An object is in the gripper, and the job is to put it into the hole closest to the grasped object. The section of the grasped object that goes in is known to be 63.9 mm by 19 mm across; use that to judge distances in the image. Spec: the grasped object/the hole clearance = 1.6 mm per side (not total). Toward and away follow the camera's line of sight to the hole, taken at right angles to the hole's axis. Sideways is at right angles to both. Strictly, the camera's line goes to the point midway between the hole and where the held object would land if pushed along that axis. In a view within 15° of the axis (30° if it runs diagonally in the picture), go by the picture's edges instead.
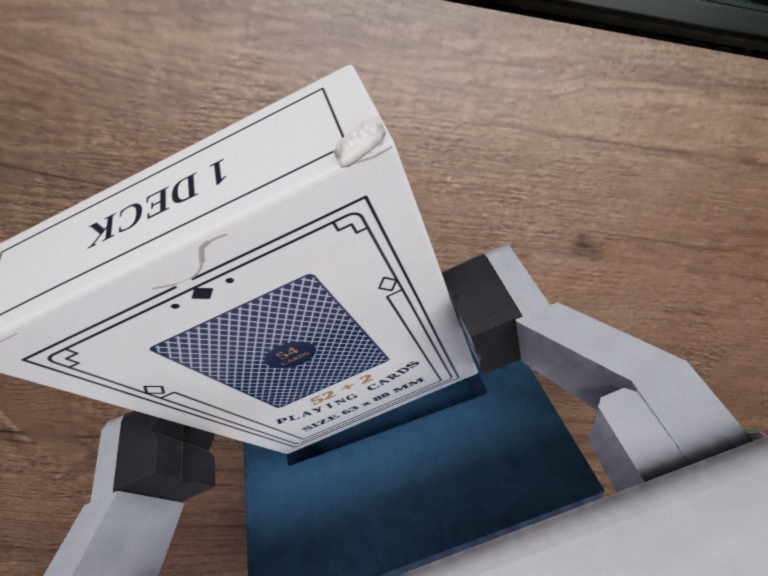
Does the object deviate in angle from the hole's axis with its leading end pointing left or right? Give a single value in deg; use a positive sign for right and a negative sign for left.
9
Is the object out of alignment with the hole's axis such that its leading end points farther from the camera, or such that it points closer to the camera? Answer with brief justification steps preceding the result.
Leading end at (371, 386)
50 mm back along its center line: (295, 322)
If it were straight, that would be at (318, 283)
The difference has a component of 21.6 px closer to the camera
At about 3.25 px/mm, that's 21.6 / 3.25 = 6.6 mm
Its rear end leans asin(6.6 / 50) = 8° that way, so its leading end points farther from the camera
Answer: Farther
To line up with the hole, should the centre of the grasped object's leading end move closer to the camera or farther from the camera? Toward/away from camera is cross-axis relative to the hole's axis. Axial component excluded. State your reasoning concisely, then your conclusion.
Leading end at (371, 386), hole at (379, 399)
Gap along the axis ≈ 10.2 mm
Pushed straight in, it lands at (379, 401)
Its miss has a component of 1.7 px closer to the camera
Scale that way ≈ 2.71 px/mm
Offset = 1.7 / 2.71 = 0.6 mm
Answer: Farther
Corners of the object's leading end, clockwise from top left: (277, 398), (454, 320), (479, 374), (286, 455)
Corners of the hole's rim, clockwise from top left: (281, 404), (461, 338), (488, 393), (287, 466)
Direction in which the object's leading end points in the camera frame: [0.30, 0.47, 0.83]
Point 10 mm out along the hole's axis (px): (372, 385)
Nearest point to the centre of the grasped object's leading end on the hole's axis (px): (371, 384)
